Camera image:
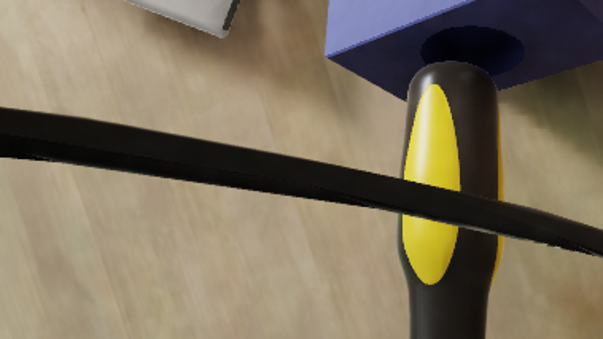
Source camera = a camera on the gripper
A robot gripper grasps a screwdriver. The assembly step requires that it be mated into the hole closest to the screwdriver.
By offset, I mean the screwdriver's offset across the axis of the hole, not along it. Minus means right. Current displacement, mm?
5.2 mm
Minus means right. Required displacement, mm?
-5.2 mm
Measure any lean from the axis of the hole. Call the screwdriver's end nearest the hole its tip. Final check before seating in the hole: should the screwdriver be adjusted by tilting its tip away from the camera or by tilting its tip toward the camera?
It should be adjusted by tilting its tip 5° away from the camera.
